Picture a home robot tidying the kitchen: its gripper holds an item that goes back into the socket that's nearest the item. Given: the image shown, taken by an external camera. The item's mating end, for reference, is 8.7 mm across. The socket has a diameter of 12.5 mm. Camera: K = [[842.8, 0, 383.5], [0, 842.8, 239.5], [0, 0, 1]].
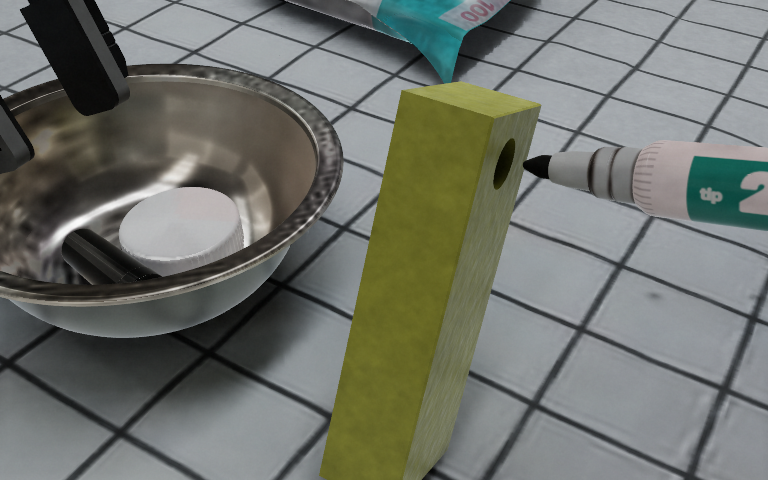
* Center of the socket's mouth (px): (504, 164)
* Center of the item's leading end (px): (523, 164)
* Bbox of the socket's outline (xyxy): [493, 138, 515, 189]
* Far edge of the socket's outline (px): (511, 166)
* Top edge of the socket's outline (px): (513, 138)
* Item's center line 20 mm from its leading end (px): (605, 172)
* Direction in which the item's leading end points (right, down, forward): [-0.79, -0.14, 0.60]
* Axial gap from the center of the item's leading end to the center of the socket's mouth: 4 mm
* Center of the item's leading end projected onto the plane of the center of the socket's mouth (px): (508, 159)
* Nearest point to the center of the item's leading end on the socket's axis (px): (519, 169)
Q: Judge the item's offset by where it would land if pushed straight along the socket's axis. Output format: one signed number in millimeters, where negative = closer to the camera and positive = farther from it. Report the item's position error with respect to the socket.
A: 2
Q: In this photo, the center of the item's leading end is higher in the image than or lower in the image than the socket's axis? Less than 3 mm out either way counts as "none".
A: none
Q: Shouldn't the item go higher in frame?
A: No
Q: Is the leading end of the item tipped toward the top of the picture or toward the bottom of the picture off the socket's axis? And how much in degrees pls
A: Down, 10°
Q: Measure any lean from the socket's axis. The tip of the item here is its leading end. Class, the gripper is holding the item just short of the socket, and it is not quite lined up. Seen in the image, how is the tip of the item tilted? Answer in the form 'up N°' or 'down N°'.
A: down 10°
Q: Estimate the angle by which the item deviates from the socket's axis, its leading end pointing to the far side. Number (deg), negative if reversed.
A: 14
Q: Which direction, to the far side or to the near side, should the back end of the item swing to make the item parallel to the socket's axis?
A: Far side
